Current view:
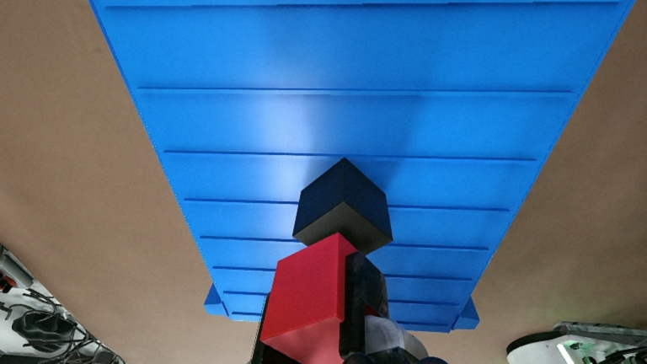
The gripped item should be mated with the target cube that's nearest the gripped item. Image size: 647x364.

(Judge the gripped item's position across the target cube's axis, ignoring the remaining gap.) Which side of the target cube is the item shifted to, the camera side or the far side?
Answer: The far side, 5.8 mm.
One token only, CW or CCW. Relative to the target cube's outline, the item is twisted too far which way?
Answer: CW
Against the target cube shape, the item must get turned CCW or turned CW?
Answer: CCW
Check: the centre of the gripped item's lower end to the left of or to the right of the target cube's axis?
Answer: Left
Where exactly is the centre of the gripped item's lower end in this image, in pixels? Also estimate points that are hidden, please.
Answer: (330, 267)
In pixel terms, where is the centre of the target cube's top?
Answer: (342, 238)
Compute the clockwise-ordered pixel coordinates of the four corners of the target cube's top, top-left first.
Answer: (291, 236), (343, 199), (394, 241), (340, 269)
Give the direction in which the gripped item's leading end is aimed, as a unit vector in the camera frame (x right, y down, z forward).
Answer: [0.06, -0.61, 0.79]
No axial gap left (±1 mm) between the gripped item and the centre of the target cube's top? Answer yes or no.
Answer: No
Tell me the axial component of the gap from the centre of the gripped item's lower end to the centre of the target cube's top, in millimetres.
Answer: 12.7 mm
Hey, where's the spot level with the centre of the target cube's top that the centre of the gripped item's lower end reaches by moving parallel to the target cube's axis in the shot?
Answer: (331, 245)
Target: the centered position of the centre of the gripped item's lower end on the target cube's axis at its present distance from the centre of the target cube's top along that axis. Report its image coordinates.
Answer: (341, 260)
